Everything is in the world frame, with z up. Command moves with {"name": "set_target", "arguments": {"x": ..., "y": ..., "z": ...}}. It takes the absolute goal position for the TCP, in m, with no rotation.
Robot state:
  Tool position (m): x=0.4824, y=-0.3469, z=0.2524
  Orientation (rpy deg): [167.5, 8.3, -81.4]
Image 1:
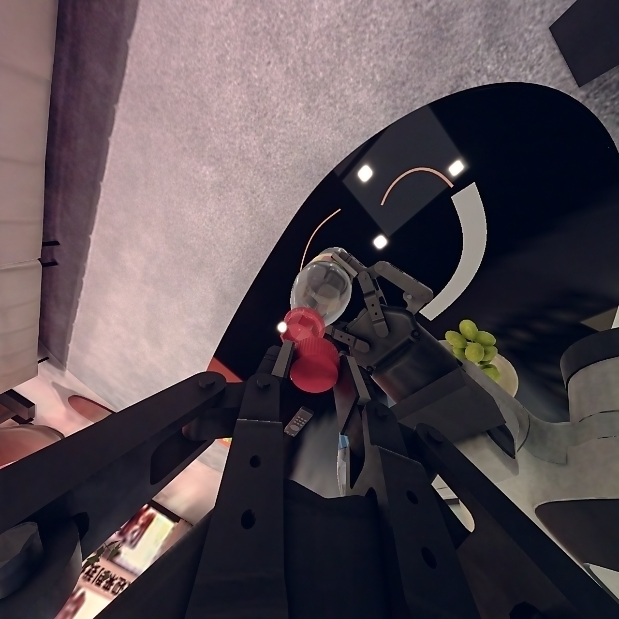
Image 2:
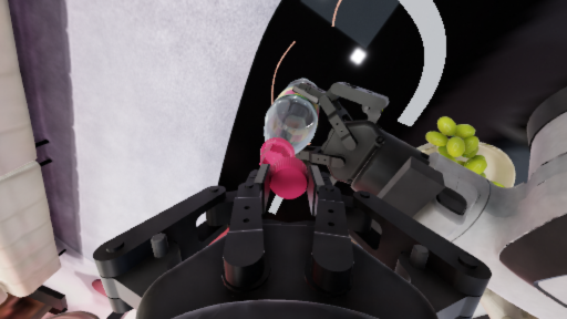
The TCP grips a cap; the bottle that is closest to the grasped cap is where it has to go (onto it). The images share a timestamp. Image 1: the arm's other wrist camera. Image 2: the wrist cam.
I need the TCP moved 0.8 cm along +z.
{"name": "set_target", "arguments": {"x": 0.4824, "y": -0.3469, "z": 0.2604}}

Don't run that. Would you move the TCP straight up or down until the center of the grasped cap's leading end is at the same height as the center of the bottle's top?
{"name": "set_target", "arguments": {"x": 0.4824, "y": -0.3469, "z": 0.2458}}
